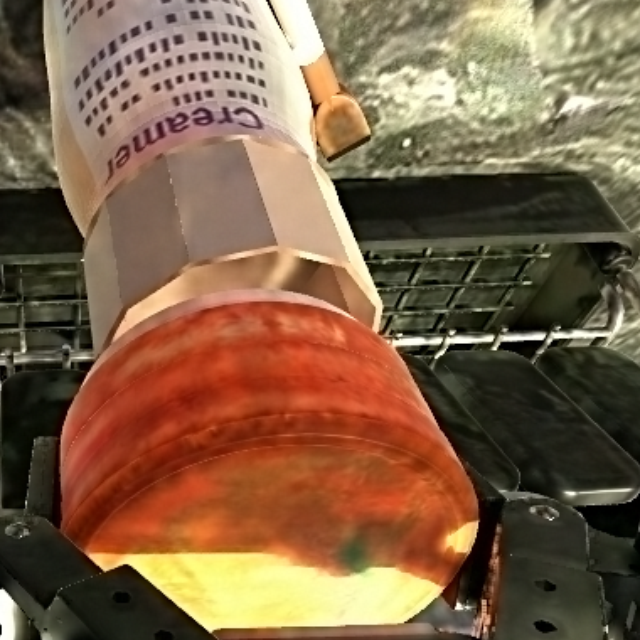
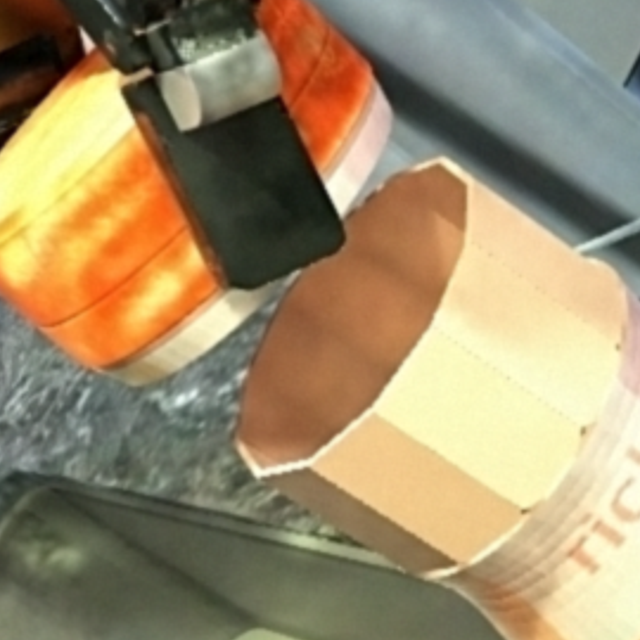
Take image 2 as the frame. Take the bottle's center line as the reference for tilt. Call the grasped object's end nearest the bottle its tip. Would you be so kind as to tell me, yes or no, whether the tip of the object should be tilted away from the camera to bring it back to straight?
Yes
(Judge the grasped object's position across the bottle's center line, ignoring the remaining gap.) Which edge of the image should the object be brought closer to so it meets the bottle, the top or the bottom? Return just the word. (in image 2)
bottom
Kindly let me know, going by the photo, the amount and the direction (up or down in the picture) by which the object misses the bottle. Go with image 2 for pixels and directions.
Up, 1.2 mm
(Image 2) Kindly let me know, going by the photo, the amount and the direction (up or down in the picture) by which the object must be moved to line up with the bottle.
Down, 1.2 mm
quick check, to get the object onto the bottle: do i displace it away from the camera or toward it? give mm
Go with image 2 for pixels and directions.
toward the camera, 6.5 mm
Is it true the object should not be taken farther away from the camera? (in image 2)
Yes
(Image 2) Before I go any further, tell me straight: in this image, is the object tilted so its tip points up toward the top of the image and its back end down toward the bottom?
No
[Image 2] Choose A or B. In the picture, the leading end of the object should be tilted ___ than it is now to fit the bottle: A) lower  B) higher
B
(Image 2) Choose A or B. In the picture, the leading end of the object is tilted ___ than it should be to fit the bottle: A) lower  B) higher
A
